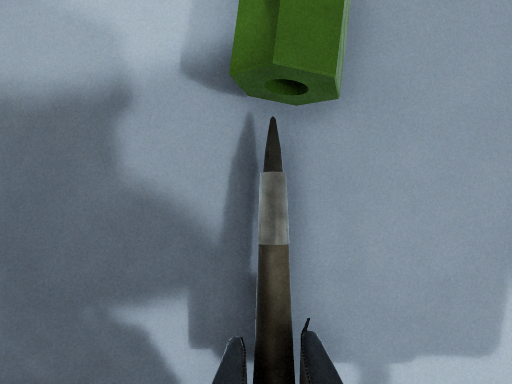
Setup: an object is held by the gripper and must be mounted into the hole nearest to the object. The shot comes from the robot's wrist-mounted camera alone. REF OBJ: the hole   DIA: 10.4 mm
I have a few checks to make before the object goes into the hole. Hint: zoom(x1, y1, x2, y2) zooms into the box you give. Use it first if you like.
zoom(190, 50, 360, 220)
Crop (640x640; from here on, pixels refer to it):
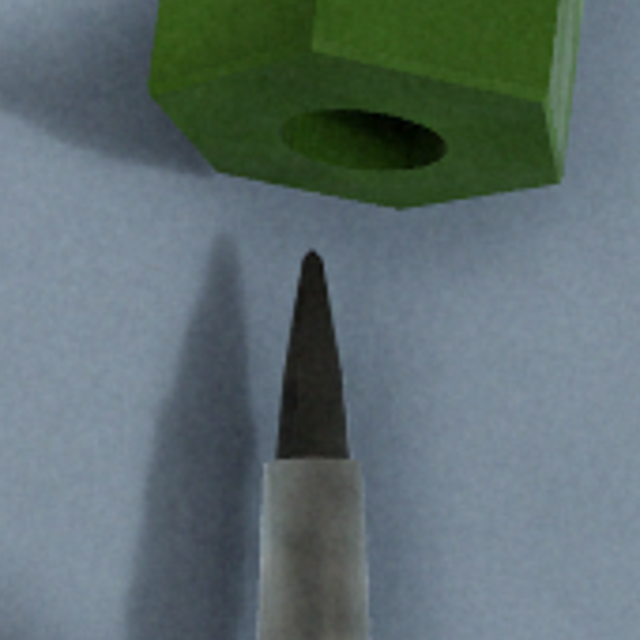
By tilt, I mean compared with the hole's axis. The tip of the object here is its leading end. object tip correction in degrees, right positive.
7
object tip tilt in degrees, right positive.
-7
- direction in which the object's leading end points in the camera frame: [0.00, -1.00, 0.08]
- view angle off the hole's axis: 71°
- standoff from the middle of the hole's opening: 1 mm
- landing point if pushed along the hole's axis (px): [314, 228]
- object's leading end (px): [312, 246]
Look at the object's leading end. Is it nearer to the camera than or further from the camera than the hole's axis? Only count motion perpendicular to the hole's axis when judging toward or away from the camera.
further
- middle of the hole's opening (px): [362, 142]
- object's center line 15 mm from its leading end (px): [312, 440]
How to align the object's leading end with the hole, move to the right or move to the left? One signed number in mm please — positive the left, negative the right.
-2
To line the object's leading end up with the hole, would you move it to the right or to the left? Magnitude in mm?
2 mm right
